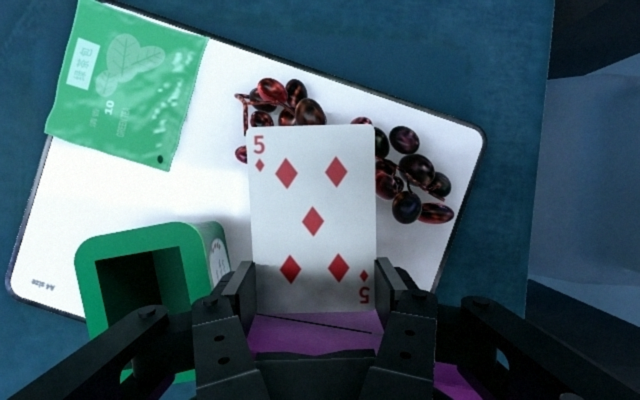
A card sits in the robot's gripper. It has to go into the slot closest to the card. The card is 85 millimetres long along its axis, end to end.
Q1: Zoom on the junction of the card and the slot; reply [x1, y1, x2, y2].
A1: [120, 10, 510, 400]
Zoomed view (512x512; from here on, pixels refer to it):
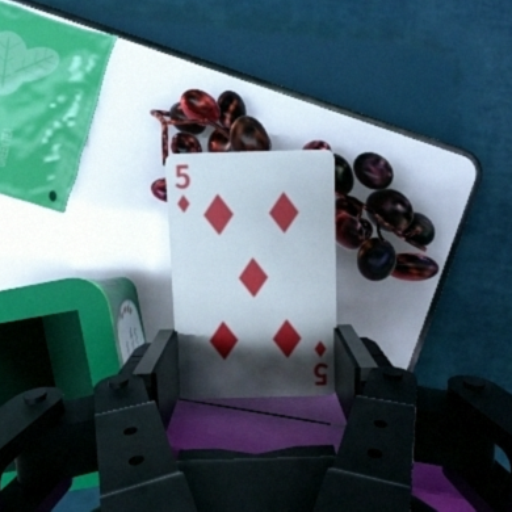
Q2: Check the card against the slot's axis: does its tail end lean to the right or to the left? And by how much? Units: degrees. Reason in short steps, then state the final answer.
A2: Leading end at [257, 397]
50 mm back along its center line: [253, 256]
If it were straight, that would be at [282, 257]
The difference has a component of 28.2 px to the left
At about 2.9 px/mm, that's 28.2 / 2.9 = 9.7 mm
Its tail end leans asin(9.7 / 50) = 11° that way, so its leading end points to the right
Final answer: 11 deg left
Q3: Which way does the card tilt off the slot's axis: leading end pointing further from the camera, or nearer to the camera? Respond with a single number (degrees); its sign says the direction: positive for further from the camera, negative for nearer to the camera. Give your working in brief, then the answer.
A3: If it were straight, the card would be seen about 68° from end-on
It's seen about 64° from end-on
Its tail end leans 68 - 64 = 4° nearer to the camera, so its leading end points further from the camera
Final answer: 4
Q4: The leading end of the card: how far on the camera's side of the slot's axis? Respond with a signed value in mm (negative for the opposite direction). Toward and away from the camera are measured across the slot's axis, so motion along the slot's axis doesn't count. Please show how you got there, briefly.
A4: Leading end at [257, 397], slot at [254, 411]
Gap along the axis ≈ 8.2 mm
Pushed straight in, it lands at [254, 419]
Its miss has a component of 8.2 px nearer to the camera
Scale that way ≈ 1.22 px/mm
Offset = 8.2 / 1.22 = 6.7 mm
Final answer: 6.7
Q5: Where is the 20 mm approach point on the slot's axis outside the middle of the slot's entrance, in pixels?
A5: [263, 358]
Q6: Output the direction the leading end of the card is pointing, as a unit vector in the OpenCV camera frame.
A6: [0.03, 0.99, 0.11]
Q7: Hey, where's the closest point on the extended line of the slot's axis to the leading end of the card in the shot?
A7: [258, 389]
